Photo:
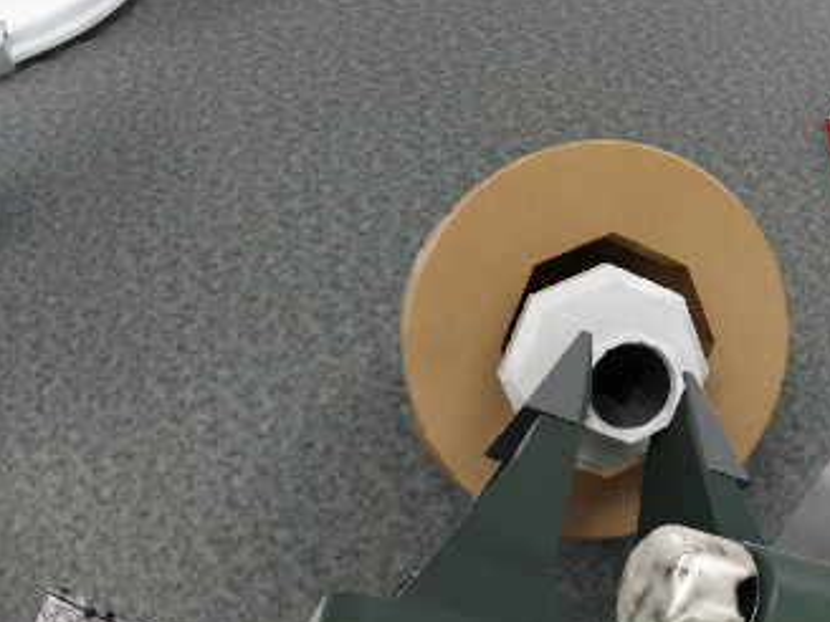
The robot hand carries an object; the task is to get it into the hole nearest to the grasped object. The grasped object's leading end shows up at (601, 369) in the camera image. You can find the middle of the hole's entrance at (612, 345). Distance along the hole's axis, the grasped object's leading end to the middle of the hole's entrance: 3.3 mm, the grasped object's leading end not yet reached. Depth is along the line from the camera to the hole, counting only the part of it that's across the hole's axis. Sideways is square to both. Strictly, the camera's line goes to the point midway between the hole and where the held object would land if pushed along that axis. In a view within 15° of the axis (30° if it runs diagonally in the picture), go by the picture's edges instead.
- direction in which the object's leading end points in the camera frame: [-0.22, -0.07, 0.97]
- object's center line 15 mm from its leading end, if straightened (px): (622, 379)
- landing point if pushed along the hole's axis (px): (597, 367)
